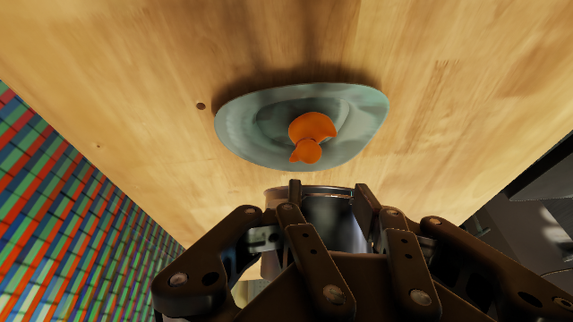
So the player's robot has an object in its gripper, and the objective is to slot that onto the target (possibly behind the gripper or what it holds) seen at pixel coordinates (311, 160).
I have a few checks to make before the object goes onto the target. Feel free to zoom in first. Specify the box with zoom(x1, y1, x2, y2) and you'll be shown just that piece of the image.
zoom(250, 110, 400, 260)
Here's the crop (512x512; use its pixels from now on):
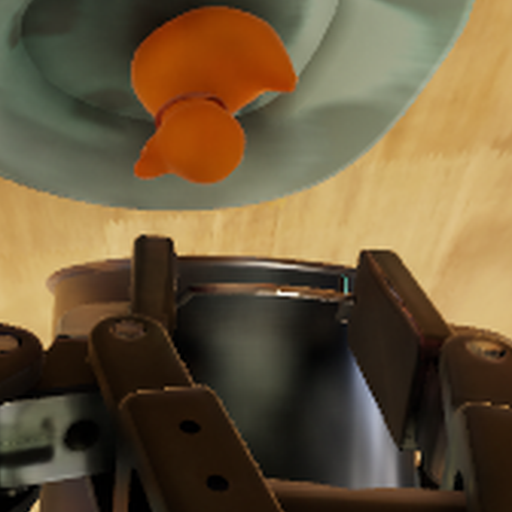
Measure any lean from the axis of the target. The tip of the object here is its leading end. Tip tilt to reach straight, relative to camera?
20° away from the camera.
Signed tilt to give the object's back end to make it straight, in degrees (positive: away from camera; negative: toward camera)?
-20°
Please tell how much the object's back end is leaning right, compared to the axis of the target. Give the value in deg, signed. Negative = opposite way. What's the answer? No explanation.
-11
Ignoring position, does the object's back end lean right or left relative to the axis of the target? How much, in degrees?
left, 11°
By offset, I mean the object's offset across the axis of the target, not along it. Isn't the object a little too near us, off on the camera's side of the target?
No
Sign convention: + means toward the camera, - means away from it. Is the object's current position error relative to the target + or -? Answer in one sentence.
The error is -.
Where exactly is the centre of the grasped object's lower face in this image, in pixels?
(228, 291)
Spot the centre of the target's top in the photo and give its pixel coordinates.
(208, 172)
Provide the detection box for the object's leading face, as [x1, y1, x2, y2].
[46, 252, 420, 317]
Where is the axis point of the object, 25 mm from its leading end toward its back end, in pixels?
(226, 388)
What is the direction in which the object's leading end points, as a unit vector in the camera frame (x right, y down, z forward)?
[0.05, -0.95, 0.30]
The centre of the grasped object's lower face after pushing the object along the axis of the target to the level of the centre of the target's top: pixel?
(210, 191)
